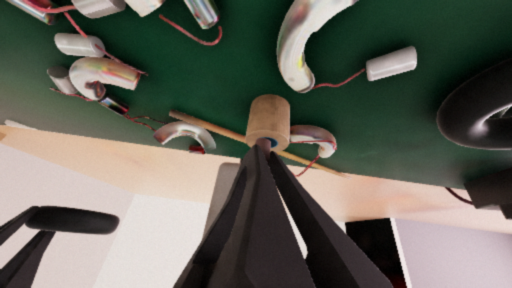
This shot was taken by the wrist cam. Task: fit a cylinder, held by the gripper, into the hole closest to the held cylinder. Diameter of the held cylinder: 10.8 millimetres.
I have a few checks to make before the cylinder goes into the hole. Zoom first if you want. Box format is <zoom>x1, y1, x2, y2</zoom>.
<zoom>220, 90, 320, 190</zoom>
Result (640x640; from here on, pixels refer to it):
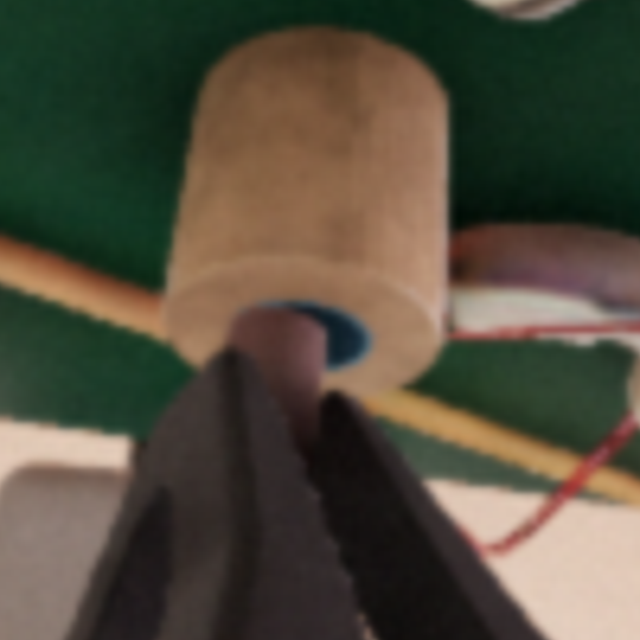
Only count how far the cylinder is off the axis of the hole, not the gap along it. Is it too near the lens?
Yes
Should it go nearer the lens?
No
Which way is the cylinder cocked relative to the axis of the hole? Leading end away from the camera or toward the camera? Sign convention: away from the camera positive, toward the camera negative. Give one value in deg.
5
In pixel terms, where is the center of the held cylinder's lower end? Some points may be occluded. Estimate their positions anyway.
[277, 331]
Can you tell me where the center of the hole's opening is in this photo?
[299, 338]
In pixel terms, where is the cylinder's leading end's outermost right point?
[328, 338]
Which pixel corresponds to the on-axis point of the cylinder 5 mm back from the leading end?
[271, 370]
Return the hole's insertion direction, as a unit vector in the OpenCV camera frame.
[0.12, -0.87, 0.48]
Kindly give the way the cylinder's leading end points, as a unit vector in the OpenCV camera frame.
[0.15, -0.82, 0.55]
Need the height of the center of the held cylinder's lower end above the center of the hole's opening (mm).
2.7
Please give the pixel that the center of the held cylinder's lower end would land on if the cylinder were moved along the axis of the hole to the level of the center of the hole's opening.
[280, 309]
